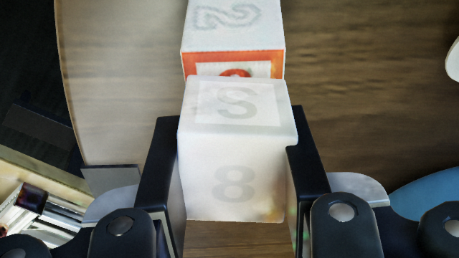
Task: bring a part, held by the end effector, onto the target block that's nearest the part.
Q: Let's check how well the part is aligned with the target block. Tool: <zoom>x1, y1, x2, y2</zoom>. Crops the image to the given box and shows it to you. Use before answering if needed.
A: <zoom>120, 8, 370, 258</zoom>
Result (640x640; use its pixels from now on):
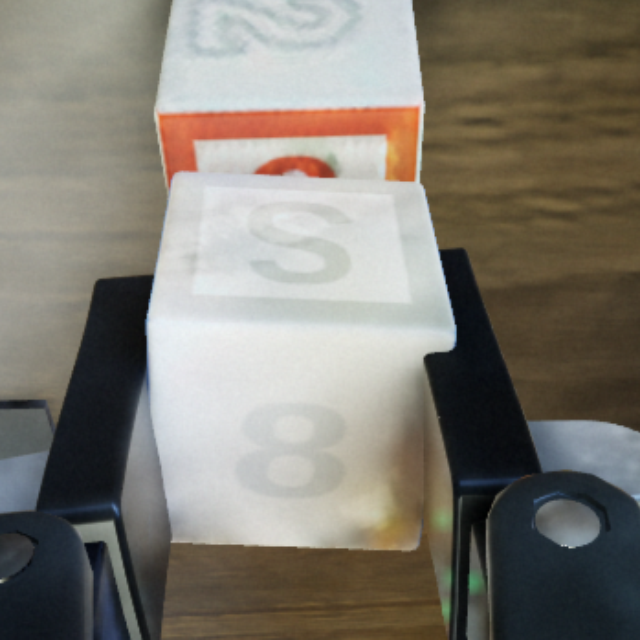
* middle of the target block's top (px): [293, 209]
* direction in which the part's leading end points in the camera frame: [0.00, -0.55, 0.84]
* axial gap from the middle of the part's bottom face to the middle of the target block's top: 4 mm
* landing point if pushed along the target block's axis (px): [290, 255]
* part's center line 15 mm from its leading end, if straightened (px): [291, 378]
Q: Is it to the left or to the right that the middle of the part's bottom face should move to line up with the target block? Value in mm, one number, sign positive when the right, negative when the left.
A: 0
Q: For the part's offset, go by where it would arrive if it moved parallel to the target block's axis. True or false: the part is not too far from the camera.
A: False
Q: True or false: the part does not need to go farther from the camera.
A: True
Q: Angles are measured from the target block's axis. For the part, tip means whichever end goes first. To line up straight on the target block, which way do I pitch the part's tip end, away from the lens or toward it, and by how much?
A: Toward the lens, 14°
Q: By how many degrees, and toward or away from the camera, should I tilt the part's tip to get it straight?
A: 14 degrees, toward the camera.
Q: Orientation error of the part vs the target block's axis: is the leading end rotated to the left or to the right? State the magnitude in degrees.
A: 0 degrees
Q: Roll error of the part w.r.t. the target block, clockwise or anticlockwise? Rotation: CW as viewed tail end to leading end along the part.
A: clockwise
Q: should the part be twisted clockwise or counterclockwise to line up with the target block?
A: counterclockwise
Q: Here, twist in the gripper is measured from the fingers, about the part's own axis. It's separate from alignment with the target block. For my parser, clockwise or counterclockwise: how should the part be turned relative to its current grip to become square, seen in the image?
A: counterclockwise
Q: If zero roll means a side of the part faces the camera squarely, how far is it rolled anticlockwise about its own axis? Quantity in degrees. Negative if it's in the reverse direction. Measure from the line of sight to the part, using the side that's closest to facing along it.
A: -5
